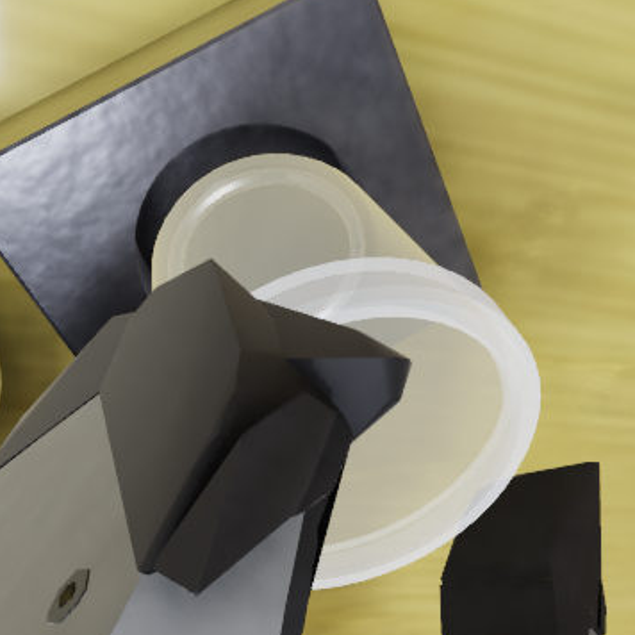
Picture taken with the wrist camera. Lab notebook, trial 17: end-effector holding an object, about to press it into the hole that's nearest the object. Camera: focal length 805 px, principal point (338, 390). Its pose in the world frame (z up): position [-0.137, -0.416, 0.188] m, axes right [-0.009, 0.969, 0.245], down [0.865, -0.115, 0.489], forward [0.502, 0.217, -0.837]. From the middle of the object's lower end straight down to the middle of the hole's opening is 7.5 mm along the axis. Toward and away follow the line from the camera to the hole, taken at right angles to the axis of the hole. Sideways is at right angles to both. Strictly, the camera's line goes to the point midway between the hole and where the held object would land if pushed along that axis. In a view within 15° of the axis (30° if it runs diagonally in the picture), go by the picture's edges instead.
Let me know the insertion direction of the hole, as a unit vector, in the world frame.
[0.00, 0.00, -1.00]

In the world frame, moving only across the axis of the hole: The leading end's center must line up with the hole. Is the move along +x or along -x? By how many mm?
+x, 1 mm
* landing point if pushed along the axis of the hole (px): (261, 245)
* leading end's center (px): (267, 258)
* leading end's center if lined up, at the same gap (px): (265, 261)
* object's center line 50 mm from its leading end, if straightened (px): (327, 382)

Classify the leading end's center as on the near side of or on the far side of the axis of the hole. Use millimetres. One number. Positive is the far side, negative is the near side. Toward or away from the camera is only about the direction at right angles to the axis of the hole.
0

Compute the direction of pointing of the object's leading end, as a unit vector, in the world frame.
[-0.17, -0.05, -0.98]
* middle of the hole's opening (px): (259, 248)
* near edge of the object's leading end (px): (220, 162)

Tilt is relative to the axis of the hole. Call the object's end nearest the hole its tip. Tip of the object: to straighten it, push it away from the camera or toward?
Away
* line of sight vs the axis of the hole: 22°
